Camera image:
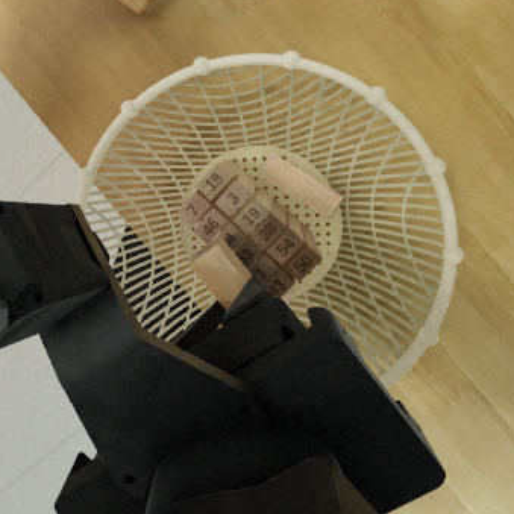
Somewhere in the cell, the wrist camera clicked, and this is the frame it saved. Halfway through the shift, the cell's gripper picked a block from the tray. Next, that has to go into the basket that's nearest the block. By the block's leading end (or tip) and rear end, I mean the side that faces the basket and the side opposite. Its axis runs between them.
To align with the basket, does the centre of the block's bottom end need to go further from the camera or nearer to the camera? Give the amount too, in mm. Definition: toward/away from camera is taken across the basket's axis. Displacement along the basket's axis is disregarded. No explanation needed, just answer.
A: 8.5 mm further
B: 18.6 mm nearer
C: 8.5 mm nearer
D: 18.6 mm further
B
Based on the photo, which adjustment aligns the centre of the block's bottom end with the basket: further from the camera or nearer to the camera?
Nearer
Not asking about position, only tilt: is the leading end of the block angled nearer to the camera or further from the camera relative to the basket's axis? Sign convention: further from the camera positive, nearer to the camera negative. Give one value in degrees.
-3
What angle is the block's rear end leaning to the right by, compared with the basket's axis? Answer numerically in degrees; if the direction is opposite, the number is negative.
+7
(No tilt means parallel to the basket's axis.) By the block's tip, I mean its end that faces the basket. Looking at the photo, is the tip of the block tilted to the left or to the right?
To the left.
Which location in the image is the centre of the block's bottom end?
[238, 285]
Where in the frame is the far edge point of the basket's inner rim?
[204, 411]
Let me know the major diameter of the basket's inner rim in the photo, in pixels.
375
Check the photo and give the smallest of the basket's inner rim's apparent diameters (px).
358
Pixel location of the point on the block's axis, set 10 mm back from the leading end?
[238, 293]
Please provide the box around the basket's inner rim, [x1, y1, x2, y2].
[79, 61, 450, 422]
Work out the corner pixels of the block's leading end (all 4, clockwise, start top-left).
[192, 254], [220, 234], [283, 314], [255, 332]
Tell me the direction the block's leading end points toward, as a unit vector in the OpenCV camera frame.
[0.02, -0.21, 0.98]
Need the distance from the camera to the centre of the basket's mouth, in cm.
20.1 cm
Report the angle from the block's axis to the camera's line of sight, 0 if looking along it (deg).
30
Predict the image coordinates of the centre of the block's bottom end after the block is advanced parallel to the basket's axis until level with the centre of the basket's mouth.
[240, 280]
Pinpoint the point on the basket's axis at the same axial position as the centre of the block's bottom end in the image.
[249, 258]
